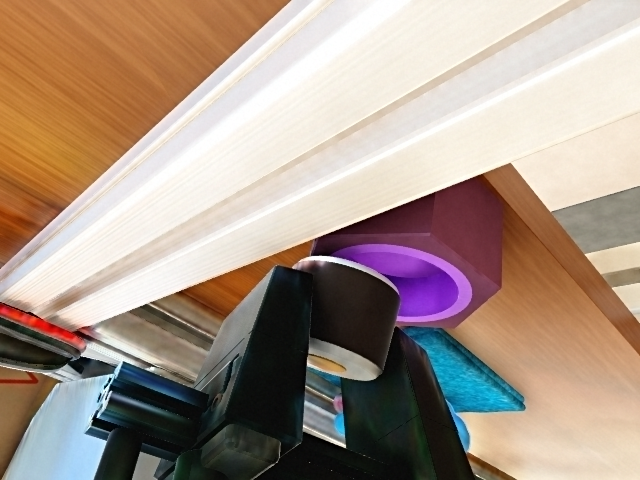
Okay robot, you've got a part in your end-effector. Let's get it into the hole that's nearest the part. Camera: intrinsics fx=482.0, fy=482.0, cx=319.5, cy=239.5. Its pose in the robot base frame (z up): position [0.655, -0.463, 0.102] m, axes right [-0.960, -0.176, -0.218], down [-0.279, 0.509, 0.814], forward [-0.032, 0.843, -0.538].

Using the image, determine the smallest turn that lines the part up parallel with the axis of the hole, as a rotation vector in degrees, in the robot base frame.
[9, -4, 0]

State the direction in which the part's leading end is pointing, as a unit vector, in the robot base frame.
[-0.07, -0.15, -0.99]

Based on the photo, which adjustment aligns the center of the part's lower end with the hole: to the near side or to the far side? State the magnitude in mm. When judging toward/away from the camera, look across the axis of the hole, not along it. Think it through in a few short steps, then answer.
Leading end at (347, 279), hole at (392, 287)
Gap along the axis ≈ 4.1 mm
Pushed straight in, it lands at (350, 267)
Its miss has a component of 11.5 px to the near side
Scale that way ≈ 1.67 px/mm
Offset = 11.5 / 1.67 = 6.9 mm
=> far side, 6.9 mm

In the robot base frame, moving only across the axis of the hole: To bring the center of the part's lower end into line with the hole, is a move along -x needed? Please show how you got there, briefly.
Move right ≈ 13.4 mm, along [-0.98, -0.18, 0.00]
Move to the far side ≈ 6.9 mm, along [-0.18, 0.98, 0.00]
x: 13.4 × -0.98 + 6.9 × -0.18 = -14.4 mm
=> yes

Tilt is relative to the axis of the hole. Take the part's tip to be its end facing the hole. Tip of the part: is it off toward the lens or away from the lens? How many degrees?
Toward the lens, 8°

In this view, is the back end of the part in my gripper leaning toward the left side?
Yes

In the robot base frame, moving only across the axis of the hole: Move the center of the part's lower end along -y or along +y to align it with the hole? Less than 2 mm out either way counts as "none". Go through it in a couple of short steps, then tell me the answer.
Move right ≈ 13.4 mm, along [-0.98, -0.18, 0.00]
Move to the far side ≈ 6.9 mm, along [-0.18, 0.98, 0.00]
y: 13.4 × -0.18 + 6.9 × 0.98 = 4.4 mm
=> +y

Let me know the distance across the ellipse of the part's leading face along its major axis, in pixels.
108 px

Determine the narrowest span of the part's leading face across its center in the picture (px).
38 px

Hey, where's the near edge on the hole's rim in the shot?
(402, 254)

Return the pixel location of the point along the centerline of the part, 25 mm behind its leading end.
(321, 363)

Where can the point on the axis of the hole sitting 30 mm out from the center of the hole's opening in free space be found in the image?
(377, 384)

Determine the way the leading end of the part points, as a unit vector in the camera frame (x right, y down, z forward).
[0.31, -0.86, 0.40]

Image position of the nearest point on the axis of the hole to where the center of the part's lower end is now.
(391, 299)
